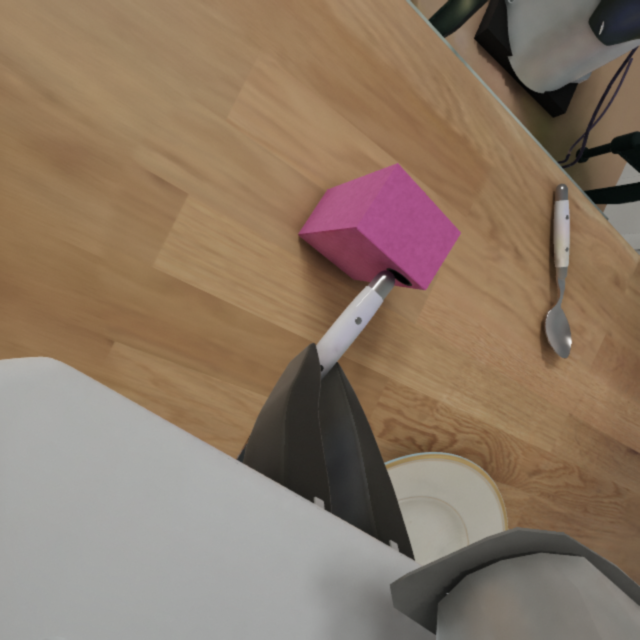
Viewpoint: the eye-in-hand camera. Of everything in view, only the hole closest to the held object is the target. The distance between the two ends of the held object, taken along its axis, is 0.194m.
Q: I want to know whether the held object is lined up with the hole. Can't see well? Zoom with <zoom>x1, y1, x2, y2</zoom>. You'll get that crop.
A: <zoom>300, 250, 440, 390</zoom>
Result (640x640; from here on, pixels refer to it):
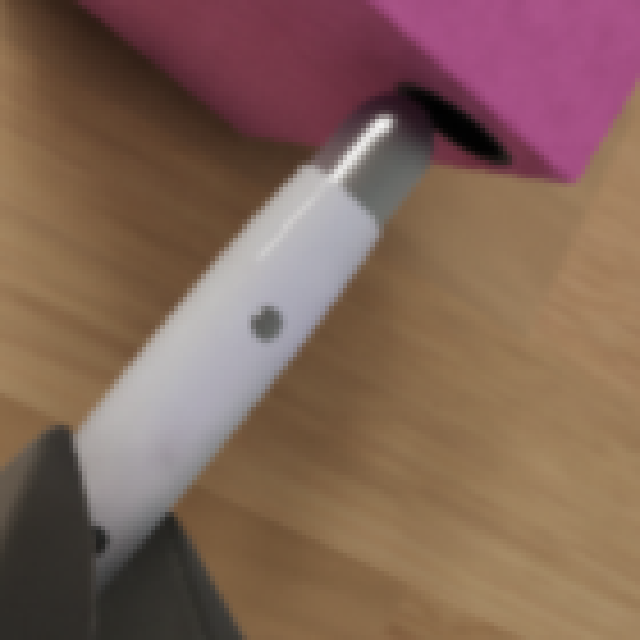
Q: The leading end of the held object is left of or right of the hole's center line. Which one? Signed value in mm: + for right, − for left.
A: -5.0
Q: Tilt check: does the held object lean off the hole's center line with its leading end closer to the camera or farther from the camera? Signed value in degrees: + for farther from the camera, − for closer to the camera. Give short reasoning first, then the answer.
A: If it were straight, the held object would be seen about 73° from end-on
It's seen about 71° from end-on
Its tail end leans 73 - 71 = 2° closer to the camera, so its leading end points farther from the camera
=> 2
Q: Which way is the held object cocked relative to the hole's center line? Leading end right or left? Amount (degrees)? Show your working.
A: Leading end at (418, 104)
50 mm back along its center line: (162, 421)
If it were straight, that would be at (201, 450)
The difference has a component of 47.8 px left
At about 8.37 px/mm, that's 47.8 / 8.37 = 5.7 mm
Its tail end leans asin(5.7 / 50) = 7° that way, so its leading end points right
=> Right, 7 degrees
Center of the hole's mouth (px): (453, 124)
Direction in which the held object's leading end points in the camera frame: [0.63, -0.77, 0.10]
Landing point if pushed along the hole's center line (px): (424, 95)
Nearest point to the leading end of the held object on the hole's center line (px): (447, 134)
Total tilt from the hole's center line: 7 degrees
